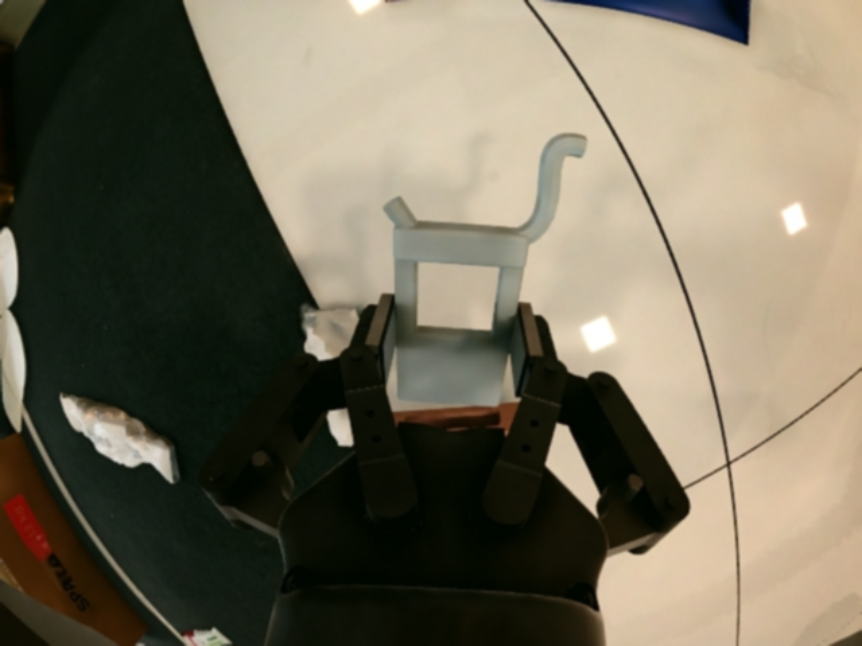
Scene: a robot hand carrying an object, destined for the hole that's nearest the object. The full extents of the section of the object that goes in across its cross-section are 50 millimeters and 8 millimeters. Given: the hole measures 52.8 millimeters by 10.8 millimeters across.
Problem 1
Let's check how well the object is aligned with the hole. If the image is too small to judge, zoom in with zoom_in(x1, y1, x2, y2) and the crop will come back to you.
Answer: zoom_in(90, 20, 560, 490)
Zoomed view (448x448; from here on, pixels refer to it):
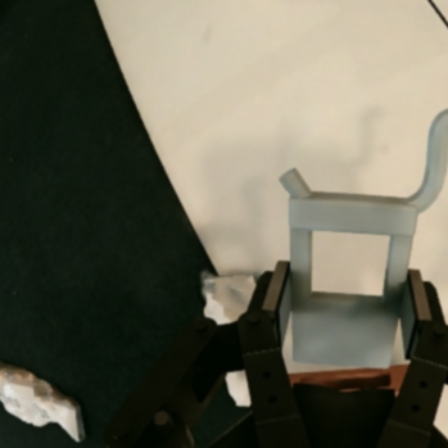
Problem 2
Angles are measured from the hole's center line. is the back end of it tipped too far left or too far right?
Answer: right
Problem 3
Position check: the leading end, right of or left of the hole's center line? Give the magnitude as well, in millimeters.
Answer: right, 1.6 mm
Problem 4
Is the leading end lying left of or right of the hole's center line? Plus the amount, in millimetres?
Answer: right, 1.6 mm
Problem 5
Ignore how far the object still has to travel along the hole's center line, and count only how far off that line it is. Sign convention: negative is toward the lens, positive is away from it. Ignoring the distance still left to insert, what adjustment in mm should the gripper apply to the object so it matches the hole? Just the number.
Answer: 2.3
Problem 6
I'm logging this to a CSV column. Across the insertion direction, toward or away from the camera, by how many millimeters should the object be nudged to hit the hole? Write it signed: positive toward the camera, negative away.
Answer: -2.3
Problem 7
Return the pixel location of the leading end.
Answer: (341, 362)
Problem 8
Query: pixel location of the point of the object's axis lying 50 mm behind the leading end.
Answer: (347, 281)
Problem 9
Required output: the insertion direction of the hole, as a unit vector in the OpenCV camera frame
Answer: [0.21, 0.79, 0.58]
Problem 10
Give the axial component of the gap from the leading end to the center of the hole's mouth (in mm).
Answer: 19.0 mm
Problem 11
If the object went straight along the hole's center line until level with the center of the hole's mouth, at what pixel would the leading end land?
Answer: (347, 384)
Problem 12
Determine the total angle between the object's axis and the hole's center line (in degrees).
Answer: 14°
